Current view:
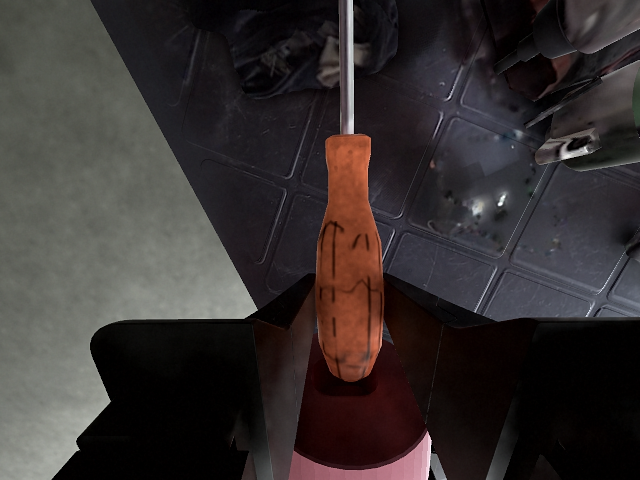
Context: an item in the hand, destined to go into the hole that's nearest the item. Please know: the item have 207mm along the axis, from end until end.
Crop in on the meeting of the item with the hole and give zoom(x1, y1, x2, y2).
zoom(250, 130, 600, 480)
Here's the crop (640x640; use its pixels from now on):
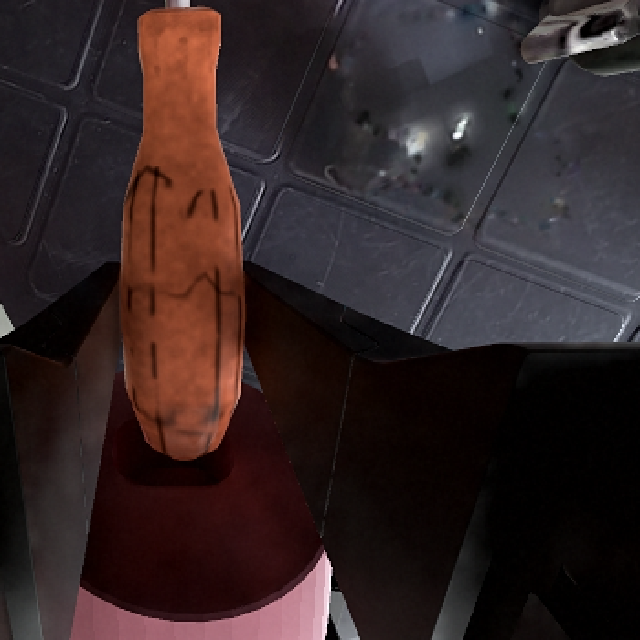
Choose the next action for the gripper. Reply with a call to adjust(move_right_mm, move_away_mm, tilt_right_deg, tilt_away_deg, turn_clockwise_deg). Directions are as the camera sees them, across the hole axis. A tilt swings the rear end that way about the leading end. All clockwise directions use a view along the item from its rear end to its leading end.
adjust(-2.8, 0.6, 0, -3, 0)
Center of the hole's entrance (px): x=172, y=446
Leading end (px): x=182, y=446
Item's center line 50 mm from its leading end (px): x=180, y=262
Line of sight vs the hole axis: 49 degrees
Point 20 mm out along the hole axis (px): x=171, y=378
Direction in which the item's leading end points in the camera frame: [0.02, 0.99, 0.11]
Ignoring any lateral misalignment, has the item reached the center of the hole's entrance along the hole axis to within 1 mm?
Yes
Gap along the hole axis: 1.0 mm
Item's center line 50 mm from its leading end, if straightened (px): x=181, y=265
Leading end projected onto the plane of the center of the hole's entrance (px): x=182, y=449
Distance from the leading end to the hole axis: 2.8 mm
